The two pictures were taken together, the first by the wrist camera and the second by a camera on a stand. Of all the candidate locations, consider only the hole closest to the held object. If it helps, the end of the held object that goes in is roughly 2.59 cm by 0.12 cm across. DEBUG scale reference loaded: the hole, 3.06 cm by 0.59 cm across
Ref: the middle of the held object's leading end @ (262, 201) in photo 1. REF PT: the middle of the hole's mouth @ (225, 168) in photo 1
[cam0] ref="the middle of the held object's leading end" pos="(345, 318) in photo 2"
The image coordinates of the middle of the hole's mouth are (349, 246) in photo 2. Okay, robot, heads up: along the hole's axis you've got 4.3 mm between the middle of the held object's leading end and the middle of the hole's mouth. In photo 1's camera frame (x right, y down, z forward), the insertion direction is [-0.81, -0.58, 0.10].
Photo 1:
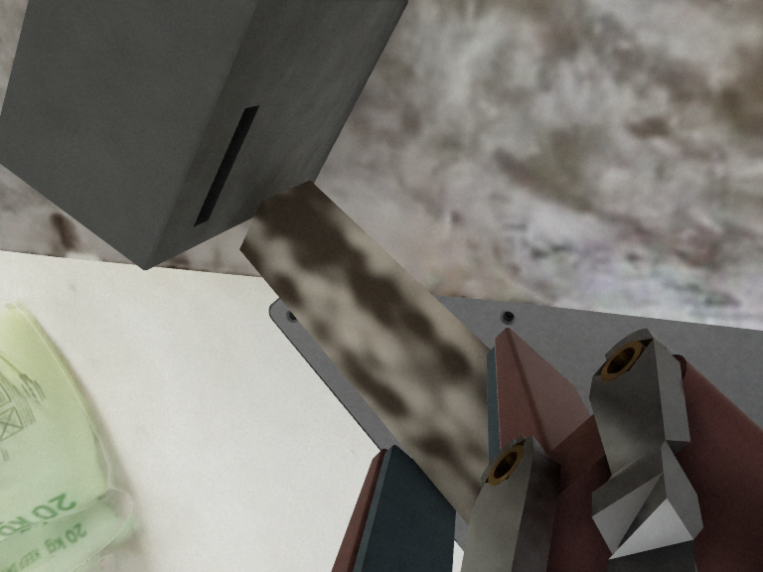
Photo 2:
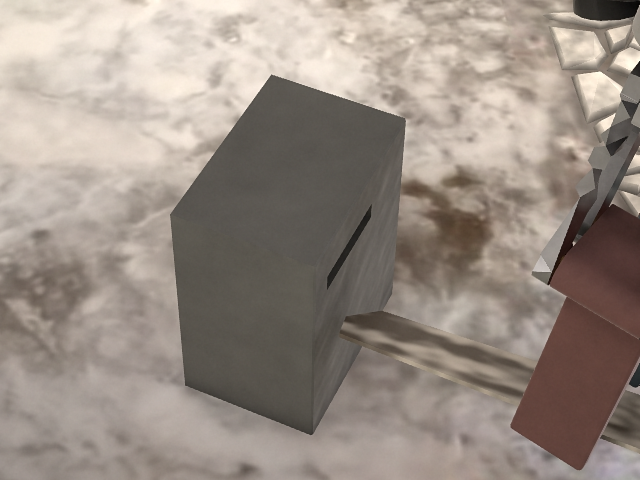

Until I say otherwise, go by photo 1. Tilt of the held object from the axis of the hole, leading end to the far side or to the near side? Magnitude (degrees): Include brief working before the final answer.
If it were straight, the held object would be seen about 72° from end-on
It's seen about 67° from end-on
Its back end leans 72 - 67 = 5° to the near side, so its leading end points to the far side
=> far side, 5°
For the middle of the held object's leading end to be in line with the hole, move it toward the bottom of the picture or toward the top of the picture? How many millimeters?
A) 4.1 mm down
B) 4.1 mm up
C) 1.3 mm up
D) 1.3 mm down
C
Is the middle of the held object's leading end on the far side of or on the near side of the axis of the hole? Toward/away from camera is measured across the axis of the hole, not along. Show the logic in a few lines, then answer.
Photo 1: leading end at (262, 201), hole at (225, 168)
Photo 2: leading end at (345, 318), hole at (349, 246)
Let g be the gap along the axis, d the offset away from photo 1's camera, and s the offset downward in photo 1
s ≈ 1.3 mm
In photo 1 it looks 11.6 mm out along the axis: 0.93 g + 0.37 d = 11.6
In photo 2 it looks 19.8 mm across the axis (down is positive): 0.93 d + 0.38 s = 19.8
Solving: g = 4.2 mm, d = 20.8 mm
=> far side
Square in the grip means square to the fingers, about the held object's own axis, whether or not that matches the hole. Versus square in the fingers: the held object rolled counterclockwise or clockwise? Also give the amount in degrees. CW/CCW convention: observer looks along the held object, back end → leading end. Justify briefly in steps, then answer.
Across its leading end, its midline runs from (251, 211) to (272, 191)
Square in the fingers, that would run from (253, 212) to (271, 190)
So it's rolled about 15° clockwise
=> clockwise, 15°
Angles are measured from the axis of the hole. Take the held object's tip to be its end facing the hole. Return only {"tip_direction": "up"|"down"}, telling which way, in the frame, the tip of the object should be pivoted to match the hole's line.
{"tip_direction": "down"}
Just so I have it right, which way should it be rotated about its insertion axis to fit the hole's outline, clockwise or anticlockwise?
Anticlockwise
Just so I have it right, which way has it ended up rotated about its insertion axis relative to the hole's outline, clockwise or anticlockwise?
Clockwise
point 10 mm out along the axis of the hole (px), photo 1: (262, 194)
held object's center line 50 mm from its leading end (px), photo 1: (402, 350)
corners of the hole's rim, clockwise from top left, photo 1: (245, 108), (259, 105), (208, 220), (193, 227)
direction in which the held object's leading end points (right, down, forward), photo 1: [-0.68, -0.71, 0.20]
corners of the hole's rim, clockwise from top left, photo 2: (371, 203), (371, 217), (326, 290), (327, 276)
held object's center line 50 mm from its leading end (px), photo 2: (503, 374)
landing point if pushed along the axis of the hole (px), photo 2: (332, 313)
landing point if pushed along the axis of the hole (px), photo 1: (248, 191)
